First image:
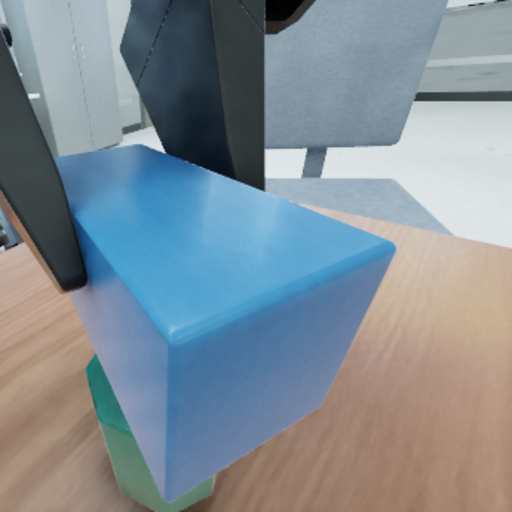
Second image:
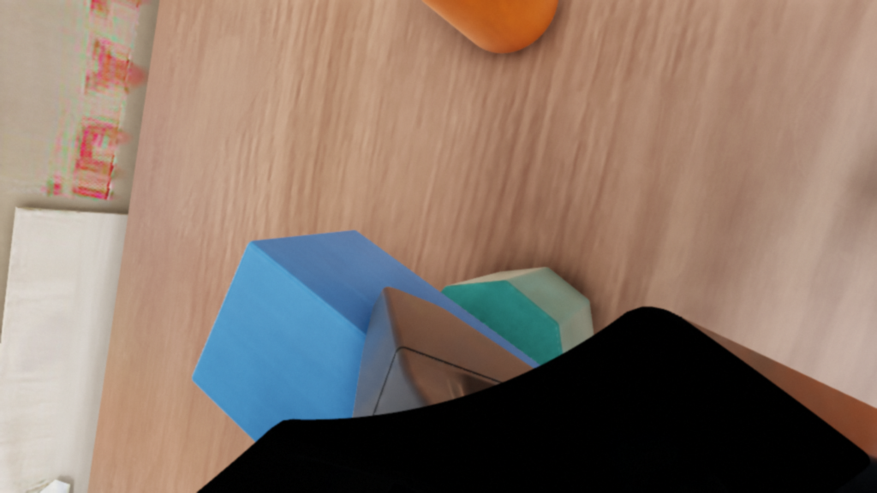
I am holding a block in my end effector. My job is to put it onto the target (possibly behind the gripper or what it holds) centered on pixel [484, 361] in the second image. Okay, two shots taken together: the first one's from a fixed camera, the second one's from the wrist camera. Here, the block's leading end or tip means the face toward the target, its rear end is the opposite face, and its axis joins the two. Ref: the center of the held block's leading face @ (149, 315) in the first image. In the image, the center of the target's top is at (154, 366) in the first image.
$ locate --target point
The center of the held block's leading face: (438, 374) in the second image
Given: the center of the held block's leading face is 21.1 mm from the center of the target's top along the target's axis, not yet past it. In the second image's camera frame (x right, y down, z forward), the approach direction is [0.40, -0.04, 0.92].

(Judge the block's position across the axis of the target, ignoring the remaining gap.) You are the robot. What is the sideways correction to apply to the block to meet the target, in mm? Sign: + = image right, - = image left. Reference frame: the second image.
+1.7 mm
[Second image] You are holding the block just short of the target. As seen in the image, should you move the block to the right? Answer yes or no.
Yes
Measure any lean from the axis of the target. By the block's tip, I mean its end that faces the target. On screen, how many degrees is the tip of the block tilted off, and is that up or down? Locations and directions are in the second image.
3°, up
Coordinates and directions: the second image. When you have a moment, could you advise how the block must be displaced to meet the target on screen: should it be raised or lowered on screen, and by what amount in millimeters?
Lowered, 2.1 mm
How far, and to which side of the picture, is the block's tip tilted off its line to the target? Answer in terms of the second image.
3° to the right
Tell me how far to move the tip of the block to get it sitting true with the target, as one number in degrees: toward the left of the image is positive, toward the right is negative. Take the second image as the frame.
3°
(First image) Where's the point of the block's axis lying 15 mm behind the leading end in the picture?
(148, 257)
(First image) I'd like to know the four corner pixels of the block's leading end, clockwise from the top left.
(55, 264), (143, 239), (323, 407), (166, 508)
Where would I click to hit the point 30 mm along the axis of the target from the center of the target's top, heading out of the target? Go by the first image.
(144, 275)
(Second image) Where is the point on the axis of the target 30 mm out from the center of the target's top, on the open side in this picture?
(427, 399)
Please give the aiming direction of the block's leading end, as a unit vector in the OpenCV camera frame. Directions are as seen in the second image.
[0.44, -0.09, 0.89]
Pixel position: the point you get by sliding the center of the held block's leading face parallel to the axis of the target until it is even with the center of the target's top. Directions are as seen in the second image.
(476, 351)
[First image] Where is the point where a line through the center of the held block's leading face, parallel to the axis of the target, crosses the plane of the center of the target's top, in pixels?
(156, 375)
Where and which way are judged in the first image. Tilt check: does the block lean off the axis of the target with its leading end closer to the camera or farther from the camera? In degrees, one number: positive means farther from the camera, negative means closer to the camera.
-1
